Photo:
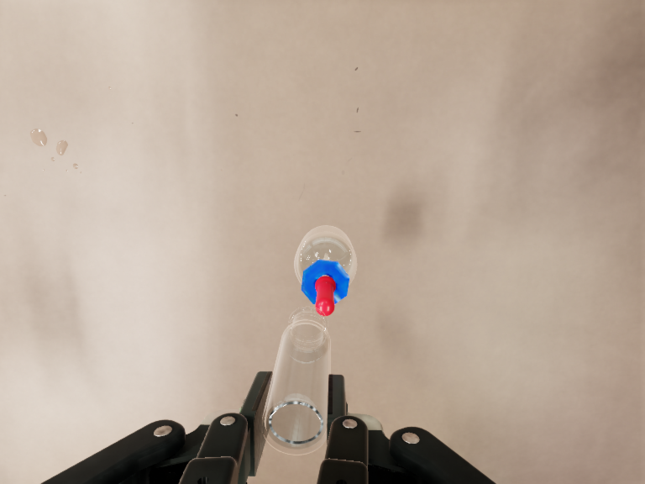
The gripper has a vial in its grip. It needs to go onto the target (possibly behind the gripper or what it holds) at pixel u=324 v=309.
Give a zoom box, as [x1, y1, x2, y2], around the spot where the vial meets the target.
[250, 280, 350, 380]
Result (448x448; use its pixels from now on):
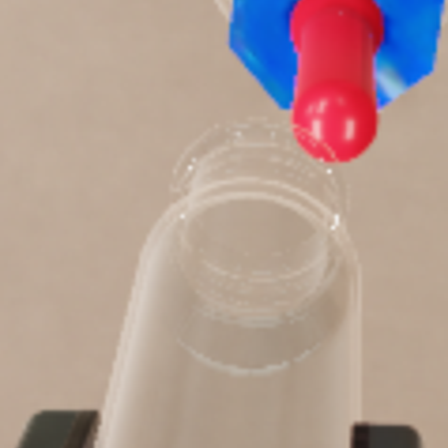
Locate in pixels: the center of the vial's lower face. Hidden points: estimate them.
[260, 192]
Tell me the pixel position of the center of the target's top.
[334, 134]
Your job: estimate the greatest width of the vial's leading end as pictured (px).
177
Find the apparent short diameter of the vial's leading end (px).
152
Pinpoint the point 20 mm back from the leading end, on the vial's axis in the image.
[248, 286]
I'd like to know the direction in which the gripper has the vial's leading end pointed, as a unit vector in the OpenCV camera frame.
[0.03, -0.32, 0.95]
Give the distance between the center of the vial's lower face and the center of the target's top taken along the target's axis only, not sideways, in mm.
16.0
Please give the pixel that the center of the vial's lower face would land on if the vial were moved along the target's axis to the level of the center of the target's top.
[267, 140]
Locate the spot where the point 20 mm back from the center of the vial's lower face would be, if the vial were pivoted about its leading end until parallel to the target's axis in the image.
[250, 271]
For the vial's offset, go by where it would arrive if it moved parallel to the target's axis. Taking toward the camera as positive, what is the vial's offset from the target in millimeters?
-1.6 mm
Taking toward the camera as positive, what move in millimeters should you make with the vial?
1.6 mm
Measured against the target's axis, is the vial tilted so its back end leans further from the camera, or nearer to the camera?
further
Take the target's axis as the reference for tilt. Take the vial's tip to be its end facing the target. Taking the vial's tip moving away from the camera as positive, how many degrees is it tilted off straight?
-6°
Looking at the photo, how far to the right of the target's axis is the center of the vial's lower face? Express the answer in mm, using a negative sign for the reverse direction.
-9.5
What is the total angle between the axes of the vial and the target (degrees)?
6
